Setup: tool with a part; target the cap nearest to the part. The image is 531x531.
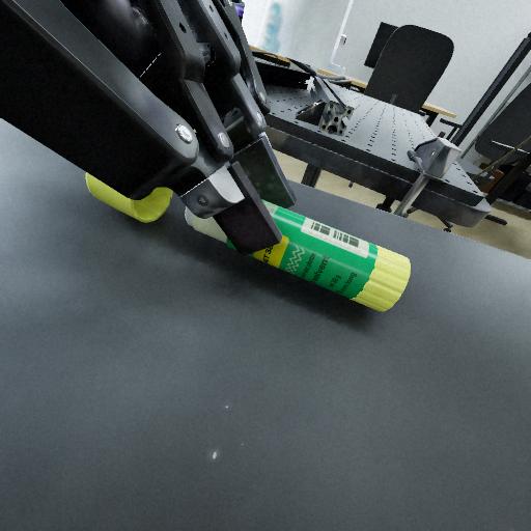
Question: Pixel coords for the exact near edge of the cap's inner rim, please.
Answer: [136, 188]
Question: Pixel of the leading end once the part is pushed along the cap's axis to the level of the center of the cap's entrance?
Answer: [164, 187]
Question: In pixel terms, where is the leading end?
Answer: [197, 203]
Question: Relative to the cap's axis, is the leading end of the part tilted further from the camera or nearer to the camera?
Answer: Nearer
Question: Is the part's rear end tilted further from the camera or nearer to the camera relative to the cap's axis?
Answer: Further
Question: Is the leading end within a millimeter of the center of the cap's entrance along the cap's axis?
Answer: No
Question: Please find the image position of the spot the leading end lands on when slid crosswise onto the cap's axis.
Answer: [188, 213]
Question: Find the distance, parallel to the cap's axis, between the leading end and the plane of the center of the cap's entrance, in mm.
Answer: 22 mm
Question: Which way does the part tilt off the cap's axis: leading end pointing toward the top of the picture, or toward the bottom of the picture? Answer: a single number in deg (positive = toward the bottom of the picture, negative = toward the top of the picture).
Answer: 3
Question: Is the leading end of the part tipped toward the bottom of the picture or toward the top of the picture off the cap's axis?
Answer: Down
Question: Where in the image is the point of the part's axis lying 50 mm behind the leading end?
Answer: [282, 239]
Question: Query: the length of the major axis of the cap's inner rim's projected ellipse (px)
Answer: 51 px
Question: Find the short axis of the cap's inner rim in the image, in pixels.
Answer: 35 px
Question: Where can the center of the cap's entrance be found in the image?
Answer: [154, 196]
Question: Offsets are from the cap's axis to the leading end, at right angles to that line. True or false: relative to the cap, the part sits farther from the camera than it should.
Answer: True
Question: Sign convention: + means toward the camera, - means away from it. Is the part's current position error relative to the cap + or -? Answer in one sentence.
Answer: The error is -.
